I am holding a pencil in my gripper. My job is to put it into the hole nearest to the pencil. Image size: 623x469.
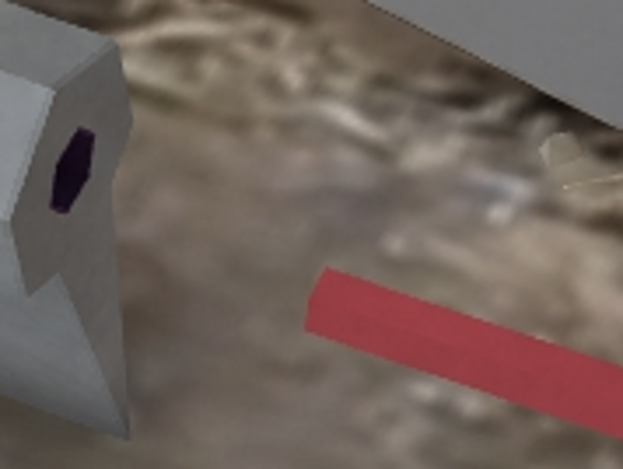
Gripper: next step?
Move the pencil 3.0 mm toward the top of the picture and 2.7 mm to the near side. Then guide it straight in.
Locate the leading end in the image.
(320, 300)
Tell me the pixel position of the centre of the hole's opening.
(72, 170)
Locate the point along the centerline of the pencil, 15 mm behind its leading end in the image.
(496, 360)
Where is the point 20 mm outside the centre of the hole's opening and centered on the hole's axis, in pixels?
(300, 252)
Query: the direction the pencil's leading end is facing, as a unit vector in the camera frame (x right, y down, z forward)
[-0.88, -0.31, 0.37]
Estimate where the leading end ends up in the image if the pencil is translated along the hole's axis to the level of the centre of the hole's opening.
(71, 211)
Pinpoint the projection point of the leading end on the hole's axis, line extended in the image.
(323, 260)
